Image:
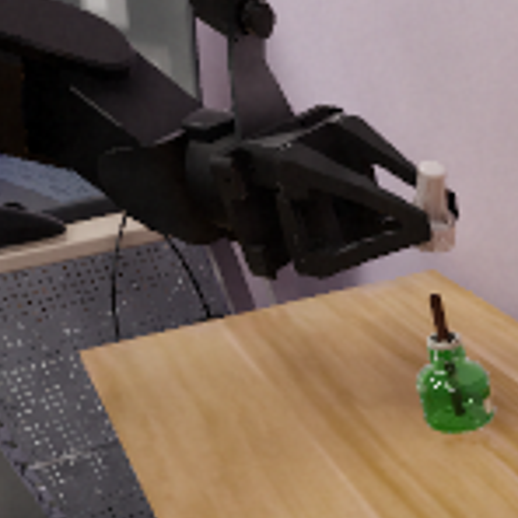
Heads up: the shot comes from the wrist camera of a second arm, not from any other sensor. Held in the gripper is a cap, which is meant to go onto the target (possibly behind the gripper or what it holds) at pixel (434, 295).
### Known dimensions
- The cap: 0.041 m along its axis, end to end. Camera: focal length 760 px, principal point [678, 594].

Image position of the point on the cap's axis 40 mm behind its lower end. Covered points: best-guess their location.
[432, 169]
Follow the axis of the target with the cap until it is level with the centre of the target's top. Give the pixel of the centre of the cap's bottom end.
[440, 292]
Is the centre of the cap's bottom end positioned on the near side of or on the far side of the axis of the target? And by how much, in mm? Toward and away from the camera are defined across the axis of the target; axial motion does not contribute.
Can't tell exactly from this view: somewhere between 8 mm to the near side and 17 mm to the far side. I'd look again from closer, or from another side.
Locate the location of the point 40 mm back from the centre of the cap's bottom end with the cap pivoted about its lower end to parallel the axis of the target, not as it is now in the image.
[412, 160]
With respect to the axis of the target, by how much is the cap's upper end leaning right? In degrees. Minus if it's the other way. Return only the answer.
+14
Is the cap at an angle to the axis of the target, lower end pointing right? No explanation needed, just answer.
No
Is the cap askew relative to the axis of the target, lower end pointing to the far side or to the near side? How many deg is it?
Far side, 16°
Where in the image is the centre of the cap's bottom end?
[429, 238]
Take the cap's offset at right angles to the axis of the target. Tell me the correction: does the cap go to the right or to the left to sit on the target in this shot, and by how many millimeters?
To the left, 4 millimeters
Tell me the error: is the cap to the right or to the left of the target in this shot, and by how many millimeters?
To the right, 4 millimeters
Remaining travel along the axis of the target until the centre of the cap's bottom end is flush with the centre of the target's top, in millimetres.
31 mm
